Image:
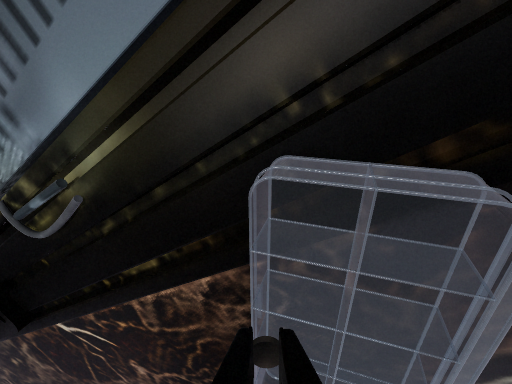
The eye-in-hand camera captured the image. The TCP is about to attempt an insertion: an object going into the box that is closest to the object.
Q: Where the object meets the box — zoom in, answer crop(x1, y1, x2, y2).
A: crop(160, 164, 380, 384)
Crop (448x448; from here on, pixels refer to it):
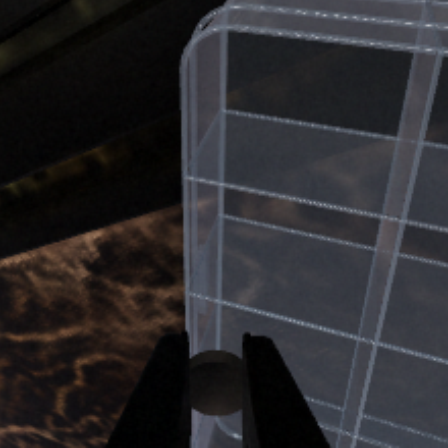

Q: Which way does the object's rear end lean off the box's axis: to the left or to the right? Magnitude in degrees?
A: Right, 13.5 deg

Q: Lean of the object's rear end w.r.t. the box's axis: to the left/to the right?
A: Right

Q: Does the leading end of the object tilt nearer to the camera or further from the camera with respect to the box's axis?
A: Further

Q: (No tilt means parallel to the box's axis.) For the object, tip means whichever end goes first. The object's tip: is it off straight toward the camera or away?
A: Away, by 11.0°.

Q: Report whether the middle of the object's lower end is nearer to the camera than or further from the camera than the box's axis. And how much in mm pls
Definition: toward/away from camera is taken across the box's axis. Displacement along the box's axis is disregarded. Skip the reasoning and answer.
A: Further, 3.8 mm

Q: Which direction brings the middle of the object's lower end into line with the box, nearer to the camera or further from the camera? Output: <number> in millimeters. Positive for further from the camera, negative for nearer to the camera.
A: -3.8

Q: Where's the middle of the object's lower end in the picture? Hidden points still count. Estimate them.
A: (216, 371)

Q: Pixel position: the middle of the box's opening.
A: (272, 365)

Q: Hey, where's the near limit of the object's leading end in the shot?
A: (220, 344)

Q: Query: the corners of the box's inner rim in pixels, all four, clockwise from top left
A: (189, 294), (373, 343), (353, 434), (190, 383)

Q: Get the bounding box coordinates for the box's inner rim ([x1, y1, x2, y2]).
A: [189, 294, 373, 434]

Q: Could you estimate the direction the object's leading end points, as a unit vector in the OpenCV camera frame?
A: [0.05, -0.29, 0.96]

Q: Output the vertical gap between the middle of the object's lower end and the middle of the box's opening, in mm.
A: 2.2 mm

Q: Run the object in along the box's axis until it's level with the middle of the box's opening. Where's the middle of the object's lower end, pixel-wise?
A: (219, 360)
